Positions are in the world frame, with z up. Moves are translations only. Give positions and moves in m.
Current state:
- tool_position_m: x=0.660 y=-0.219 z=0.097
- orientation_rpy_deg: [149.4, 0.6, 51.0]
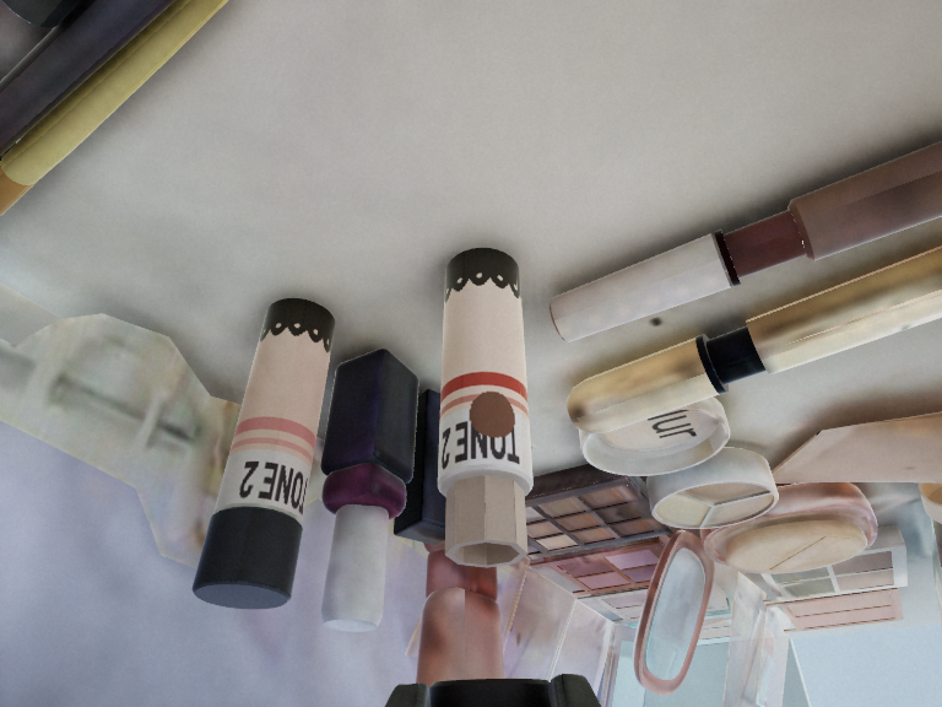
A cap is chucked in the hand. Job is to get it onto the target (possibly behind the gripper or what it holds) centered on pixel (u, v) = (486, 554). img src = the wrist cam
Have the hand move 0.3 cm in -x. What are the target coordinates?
x=0.657 y=-0.219 z=0.097
